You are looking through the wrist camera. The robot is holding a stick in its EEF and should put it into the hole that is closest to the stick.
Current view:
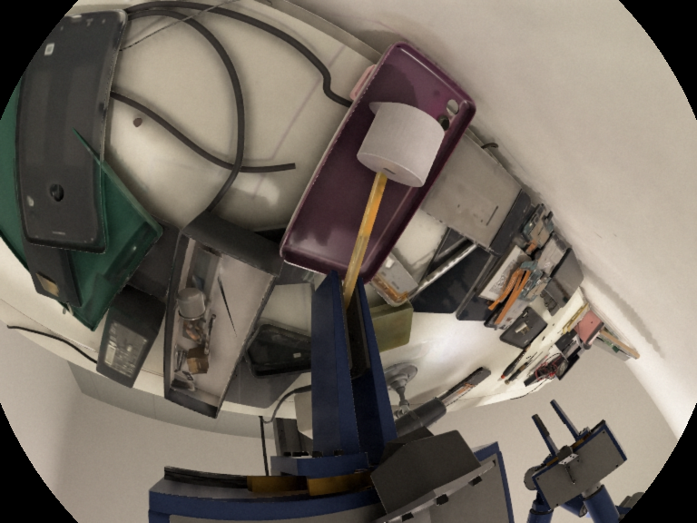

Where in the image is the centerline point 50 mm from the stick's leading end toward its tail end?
(354, 263)
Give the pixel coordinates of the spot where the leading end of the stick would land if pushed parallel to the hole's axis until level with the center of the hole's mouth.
(383, 171)
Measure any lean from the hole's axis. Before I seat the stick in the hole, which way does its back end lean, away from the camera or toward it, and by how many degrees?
Toward the camera, by 7 degrees.
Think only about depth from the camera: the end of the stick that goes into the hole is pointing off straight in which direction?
Away from the camera
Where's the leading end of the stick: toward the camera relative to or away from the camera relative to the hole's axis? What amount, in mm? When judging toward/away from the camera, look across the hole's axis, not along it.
Can't tell exactly from this view: probably between 2 mm toward and 9 mm away. I'd look again from closer, or from another side.
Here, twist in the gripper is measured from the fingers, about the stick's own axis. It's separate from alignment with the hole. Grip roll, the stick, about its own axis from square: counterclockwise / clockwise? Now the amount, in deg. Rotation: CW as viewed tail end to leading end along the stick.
Unclear from this view: somewhere between 37° clockwise and 1° counterclockwise. A closer look or another angle would help.
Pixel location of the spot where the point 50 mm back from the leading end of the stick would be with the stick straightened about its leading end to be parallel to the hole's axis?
(344, 258)
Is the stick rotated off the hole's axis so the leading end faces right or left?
left
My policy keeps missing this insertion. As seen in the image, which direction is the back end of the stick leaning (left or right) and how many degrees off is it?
Right, 7 degrees
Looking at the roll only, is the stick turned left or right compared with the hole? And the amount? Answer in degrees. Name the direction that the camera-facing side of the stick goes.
Can't tell exactly from this view: somewhere between 19° left and 19° right. A closer look or another angle would help.
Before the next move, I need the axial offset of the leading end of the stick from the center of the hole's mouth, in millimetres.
2 mm
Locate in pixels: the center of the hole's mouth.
(389, 171)
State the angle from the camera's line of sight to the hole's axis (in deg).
77°
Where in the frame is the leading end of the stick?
(382, 173)
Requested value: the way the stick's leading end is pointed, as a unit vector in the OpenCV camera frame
[0.30, -0.95, -0.03]
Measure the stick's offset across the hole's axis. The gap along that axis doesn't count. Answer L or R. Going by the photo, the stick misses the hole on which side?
L
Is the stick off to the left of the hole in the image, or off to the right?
It's off to the left.
